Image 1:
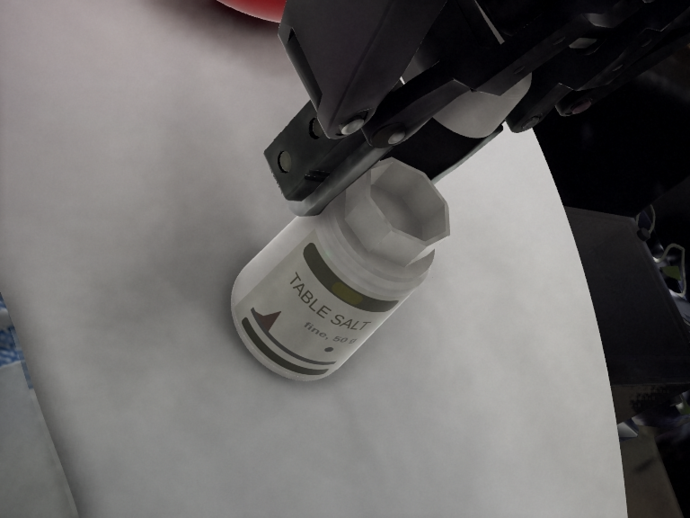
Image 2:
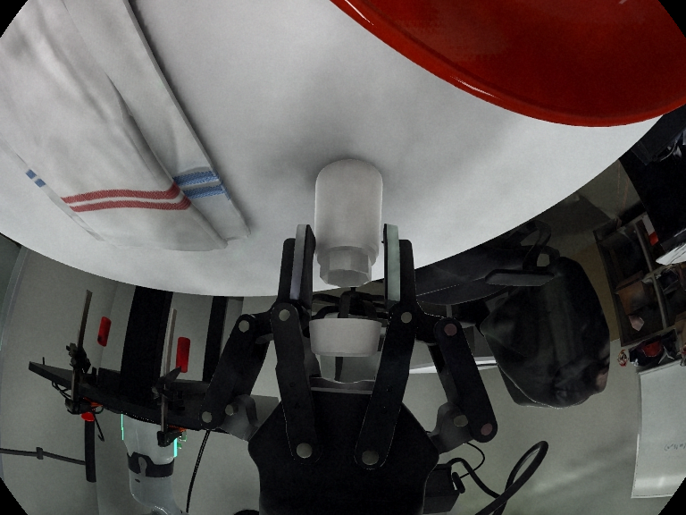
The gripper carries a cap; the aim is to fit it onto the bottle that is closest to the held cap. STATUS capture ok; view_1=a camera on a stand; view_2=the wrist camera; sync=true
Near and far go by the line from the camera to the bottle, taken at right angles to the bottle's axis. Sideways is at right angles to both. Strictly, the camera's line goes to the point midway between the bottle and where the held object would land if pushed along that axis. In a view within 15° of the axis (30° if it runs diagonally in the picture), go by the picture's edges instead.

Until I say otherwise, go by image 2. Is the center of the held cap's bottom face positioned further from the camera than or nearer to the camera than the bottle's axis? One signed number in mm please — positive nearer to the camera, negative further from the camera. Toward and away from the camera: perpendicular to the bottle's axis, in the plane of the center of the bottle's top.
15.8
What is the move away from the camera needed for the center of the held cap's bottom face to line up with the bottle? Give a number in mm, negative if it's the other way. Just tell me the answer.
15.8
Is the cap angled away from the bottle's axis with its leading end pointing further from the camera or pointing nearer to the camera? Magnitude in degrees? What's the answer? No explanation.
nearer, 5°
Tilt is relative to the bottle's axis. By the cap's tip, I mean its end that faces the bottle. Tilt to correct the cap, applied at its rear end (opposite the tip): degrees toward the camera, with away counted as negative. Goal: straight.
5°
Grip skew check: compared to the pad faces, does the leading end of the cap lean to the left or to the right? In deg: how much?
0°
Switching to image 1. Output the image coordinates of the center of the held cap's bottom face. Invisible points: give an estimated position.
(448, 78)
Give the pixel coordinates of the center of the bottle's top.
(408, 200)
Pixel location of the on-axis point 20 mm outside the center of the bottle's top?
(456, 152)
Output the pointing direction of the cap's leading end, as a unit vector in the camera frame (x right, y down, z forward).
[-0.54, 0.45, 0.71]
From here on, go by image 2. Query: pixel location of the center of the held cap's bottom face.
(345, 324)
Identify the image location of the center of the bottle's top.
(345, 278)
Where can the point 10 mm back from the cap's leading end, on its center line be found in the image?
(344, 346)
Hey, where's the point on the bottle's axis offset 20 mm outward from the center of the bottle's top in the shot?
(344, 315)
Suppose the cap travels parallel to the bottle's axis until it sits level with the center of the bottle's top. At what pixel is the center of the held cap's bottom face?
(346, 266)
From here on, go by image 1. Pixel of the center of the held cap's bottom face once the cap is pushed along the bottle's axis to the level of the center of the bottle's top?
(383, 151)
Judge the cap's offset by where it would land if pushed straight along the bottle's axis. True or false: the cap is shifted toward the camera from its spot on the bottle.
False
